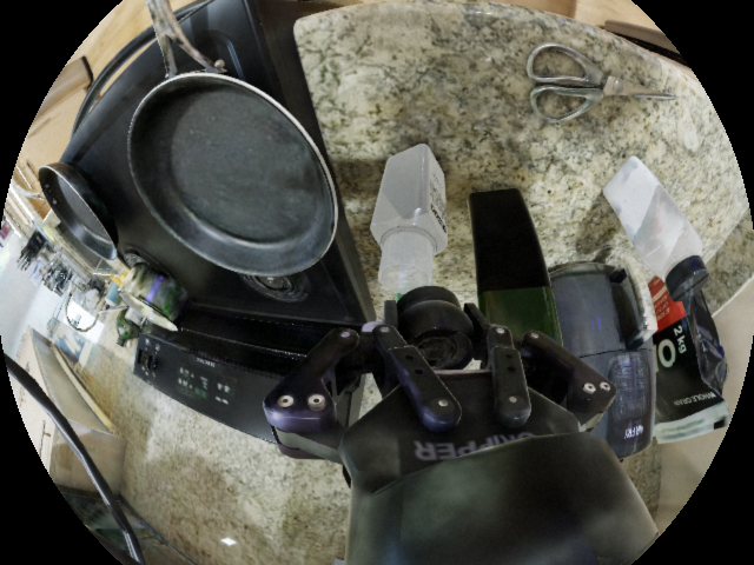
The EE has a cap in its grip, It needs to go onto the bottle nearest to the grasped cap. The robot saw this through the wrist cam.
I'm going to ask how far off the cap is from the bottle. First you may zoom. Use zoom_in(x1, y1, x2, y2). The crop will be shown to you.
zoom_in(340, 250, 530, 440)
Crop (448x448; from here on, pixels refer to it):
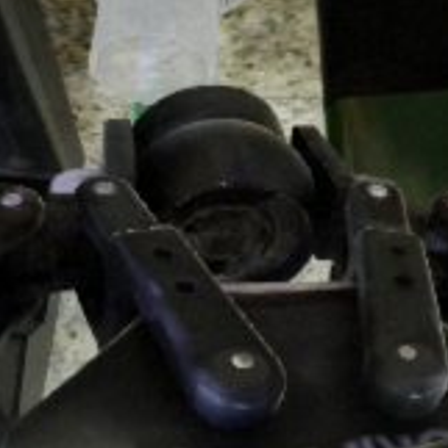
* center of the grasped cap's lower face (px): [204, 151]
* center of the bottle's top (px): [151, 71]
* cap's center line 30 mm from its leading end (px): [220, 226]
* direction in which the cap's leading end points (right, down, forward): [0.01, -0.54, 0.84]
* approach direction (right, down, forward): [0.15, -0.82, 0.55]
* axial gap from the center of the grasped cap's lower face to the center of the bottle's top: 29 mm
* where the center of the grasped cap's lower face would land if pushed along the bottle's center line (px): [209, 69]
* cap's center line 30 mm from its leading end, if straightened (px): [196, 248]

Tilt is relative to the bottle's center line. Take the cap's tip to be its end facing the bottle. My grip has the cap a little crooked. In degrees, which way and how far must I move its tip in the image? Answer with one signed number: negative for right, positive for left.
-9°

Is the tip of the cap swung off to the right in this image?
No.

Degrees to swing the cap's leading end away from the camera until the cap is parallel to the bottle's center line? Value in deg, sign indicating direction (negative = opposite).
-23

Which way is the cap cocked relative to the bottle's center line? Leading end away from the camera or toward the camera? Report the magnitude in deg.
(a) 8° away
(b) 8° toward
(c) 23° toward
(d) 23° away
d
